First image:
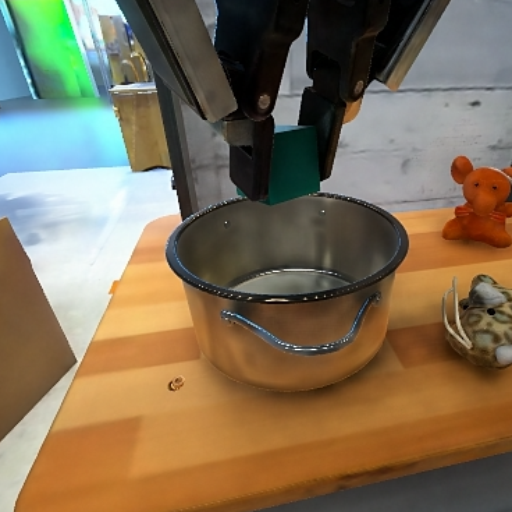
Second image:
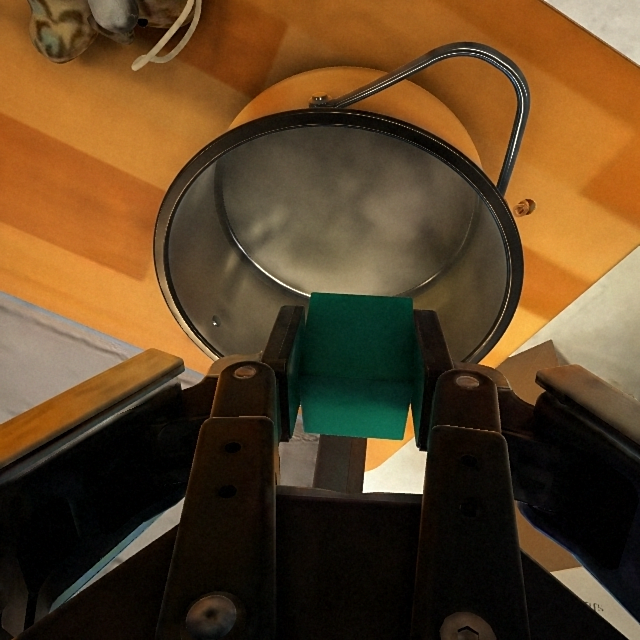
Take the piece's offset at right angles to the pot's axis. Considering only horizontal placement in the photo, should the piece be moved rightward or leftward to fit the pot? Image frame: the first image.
It should be moved rightward.
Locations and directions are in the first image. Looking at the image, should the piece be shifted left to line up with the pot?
No
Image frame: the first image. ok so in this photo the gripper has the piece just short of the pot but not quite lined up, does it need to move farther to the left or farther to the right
farther to the right
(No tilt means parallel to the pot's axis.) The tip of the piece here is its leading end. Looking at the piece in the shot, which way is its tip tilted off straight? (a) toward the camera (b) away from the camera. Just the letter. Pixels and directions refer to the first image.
a
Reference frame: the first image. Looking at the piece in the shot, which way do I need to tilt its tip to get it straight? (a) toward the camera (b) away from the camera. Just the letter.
b
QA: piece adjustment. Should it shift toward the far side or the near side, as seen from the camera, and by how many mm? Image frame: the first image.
Far side, 13.8 mm
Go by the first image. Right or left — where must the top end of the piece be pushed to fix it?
It must be pushed to the right.
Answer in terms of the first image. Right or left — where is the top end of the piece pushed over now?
It is pushed over to the left.
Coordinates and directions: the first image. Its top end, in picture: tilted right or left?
left
